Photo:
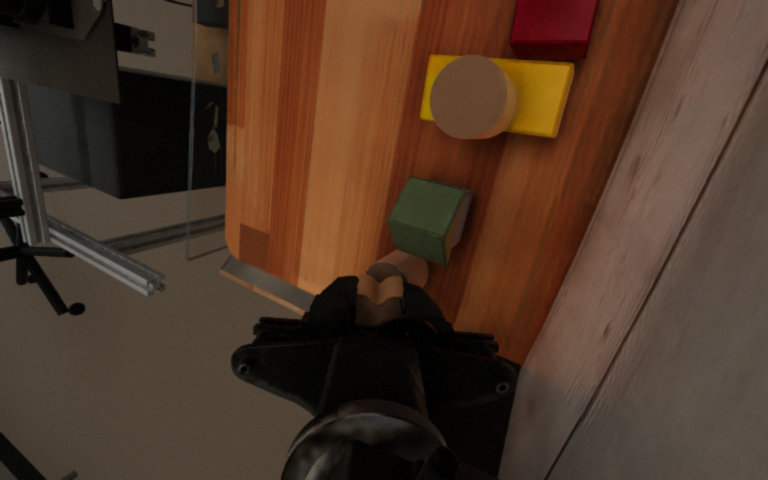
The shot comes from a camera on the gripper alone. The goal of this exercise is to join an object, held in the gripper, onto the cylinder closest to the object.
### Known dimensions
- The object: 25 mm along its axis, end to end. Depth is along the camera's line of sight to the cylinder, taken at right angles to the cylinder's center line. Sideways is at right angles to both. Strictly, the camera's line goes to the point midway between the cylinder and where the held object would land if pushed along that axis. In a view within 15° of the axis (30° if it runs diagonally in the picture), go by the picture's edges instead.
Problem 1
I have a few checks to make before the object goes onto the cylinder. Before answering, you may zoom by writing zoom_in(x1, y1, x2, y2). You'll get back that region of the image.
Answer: zoom_in(320, 230, 450, 360)
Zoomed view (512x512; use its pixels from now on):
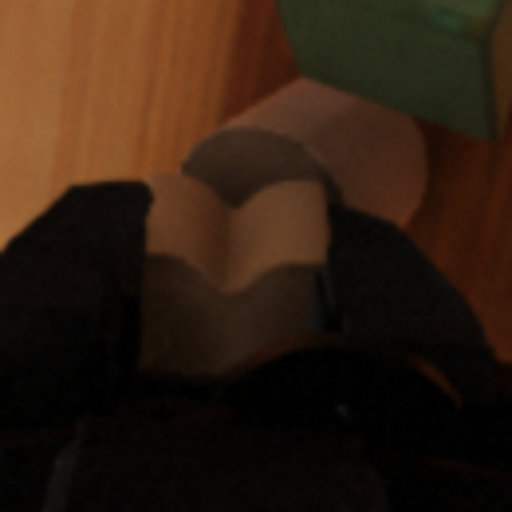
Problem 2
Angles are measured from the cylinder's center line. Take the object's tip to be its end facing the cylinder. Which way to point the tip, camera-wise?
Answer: Toward the camera.
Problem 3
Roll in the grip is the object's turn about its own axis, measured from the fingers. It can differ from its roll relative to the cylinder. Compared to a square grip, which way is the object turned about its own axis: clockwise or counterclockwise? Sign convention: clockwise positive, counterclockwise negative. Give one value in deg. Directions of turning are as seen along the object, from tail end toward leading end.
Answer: -0.8
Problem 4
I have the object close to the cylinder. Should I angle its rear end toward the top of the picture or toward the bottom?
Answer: Top
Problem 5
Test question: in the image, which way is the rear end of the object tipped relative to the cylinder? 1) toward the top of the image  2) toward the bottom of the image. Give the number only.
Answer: 2
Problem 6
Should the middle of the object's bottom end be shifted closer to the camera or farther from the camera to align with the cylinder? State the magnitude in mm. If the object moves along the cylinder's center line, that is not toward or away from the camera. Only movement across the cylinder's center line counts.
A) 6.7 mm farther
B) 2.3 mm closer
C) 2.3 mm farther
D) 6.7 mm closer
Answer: B
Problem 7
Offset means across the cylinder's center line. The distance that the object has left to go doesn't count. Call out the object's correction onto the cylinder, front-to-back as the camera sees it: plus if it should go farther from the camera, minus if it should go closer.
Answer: -2.3 mm
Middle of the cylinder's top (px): (259, 222)
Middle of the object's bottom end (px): (230, 258)
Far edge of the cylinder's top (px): (196, 274)
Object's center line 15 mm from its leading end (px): (228, 309)
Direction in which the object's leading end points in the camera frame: [0.00, -0.29, 0.96]
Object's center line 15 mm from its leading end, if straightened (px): (177, 301)
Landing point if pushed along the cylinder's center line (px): (255, 237)
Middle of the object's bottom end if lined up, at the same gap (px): (235, 242)
